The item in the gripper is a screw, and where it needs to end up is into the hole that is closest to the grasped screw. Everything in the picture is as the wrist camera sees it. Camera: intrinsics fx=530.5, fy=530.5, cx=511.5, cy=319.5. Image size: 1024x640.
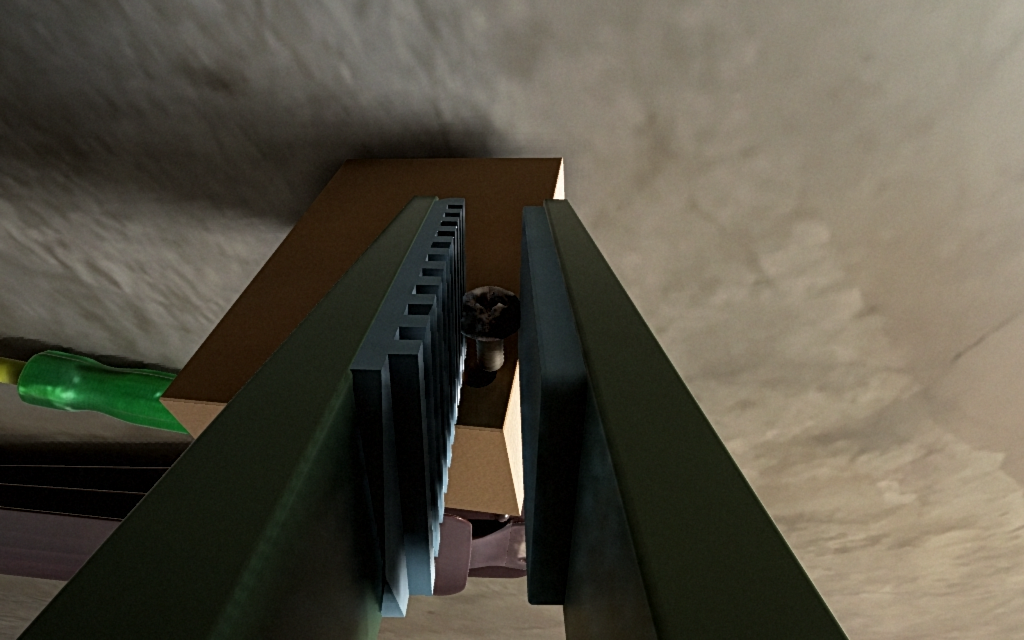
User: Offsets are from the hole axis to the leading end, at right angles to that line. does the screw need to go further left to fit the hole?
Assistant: yes

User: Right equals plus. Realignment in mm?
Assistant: -2.1 mm

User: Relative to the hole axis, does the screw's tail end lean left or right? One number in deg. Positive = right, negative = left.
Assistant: 6

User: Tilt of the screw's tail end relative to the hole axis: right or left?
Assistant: right

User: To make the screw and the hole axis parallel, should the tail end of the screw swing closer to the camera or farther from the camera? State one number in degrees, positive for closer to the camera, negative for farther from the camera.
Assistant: -2

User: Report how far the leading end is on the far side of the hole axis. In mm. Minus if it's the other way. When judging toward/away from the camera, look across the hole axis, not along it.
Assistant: 0.3

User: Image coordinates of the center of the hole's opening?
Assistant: [479, 373]

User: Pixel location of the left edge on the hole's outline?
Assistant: [461, 377]

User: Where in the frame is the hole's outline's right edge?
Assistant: [496, 369]

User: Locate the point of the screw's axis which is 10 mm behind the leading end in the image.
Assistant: [489, 318]

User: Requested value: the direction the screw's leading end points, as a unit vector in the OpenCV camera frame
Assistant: [-0.01, 0.70, 0.71]

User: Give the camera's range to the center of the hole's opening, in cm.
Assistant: 8.6 cm

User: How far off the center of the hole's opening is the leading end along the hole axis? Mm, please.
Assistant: 1.8 mm

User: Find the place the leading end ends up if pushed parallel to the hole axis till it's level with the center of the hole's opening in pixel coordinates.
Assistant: [491, 369]

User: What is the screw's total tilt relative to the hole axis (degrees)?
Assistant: 6°

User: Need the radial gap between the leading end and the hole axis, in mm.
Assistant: 2.2 mm
